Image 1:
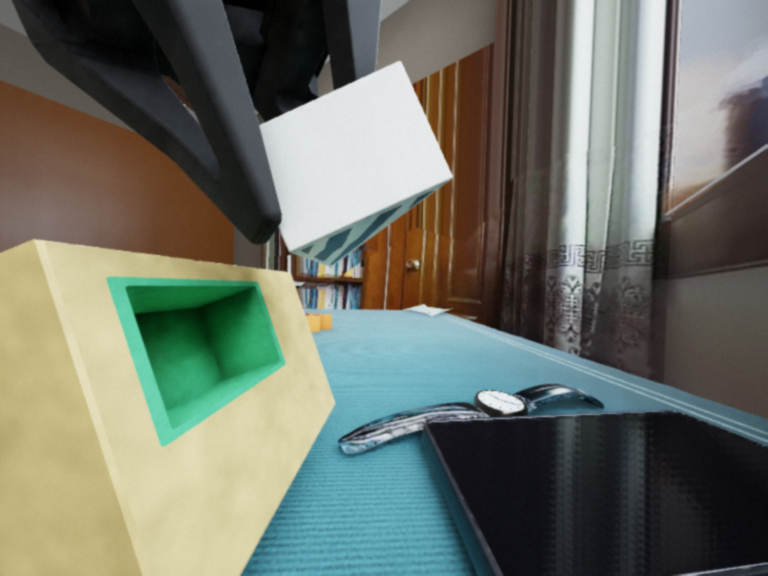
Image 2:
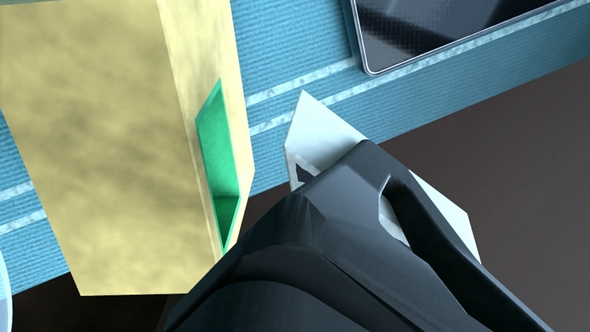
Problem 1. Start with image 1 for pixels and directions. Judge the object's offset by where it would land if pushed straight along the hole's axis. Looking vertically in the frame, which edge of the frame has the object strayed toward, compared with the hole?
The top edge
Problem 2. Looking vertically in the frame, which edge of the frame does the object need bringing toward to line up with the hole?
The bottom edge
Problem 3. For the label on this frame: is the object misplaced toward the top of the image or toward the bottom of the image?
Top
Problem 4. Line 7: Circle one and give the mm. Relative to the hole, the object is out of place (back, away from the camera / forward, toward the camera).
Back, away from the camera, 14.0 mm
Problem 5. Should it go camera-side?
Yes.
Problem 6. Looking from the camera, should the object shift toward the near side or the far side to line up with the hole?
Near side
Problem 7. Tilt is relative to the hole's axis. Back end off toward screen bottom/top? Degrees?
Toward screen top, 4°
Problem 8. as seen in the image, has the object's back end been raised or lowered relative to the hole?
it's been raised.
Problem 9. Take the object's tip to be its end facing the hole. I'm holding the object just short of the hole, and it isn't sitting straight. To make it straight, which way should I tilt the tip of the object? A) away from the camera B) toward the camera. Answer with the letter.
A
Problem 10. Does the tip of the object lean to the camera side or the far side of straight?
It leans to the camera side, by 4°.
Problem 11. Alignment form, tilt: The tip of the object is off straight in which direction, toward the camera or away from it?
The tip is off straight by 4° toward the camera.
